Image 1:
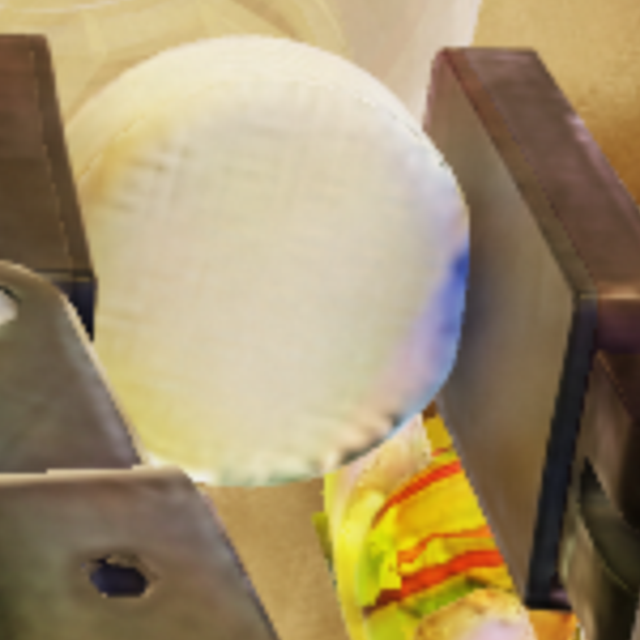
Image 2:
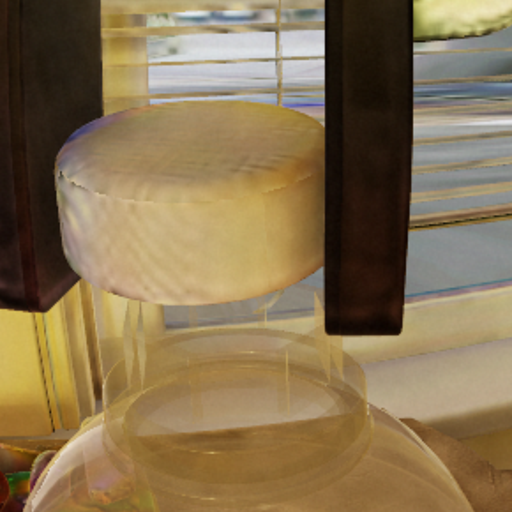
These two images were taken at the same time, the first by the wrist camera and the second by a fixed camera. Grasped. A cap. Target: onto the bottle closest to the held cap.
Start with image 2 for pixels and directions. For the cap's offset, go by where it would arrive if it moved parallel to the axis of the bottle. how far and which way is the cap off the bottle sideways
2.6 mm left

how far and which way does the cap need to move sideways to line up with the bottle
2.6 mm right

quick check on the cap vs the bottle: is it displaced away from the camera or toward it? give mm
away from the camera, 1.5 mm

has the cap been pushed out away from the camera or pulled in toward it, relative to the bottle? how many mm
pushed out away from the camera, 1.5 mm

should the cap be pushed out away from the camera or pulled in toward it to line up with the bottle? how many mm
pulled in toward the camera, 1.5 mm

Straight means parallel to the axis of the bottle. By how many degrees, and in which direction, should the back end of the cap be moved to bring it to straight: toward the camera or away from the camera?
9°, away from the camera

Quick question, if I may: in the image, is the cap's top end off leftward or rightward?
It is off 2° leftward.

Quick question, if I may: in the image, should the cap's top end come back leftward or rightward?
It should come back 2° rightward.

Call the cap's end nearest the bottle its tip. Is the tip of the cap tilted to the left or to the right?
The tip is tilted to the right.
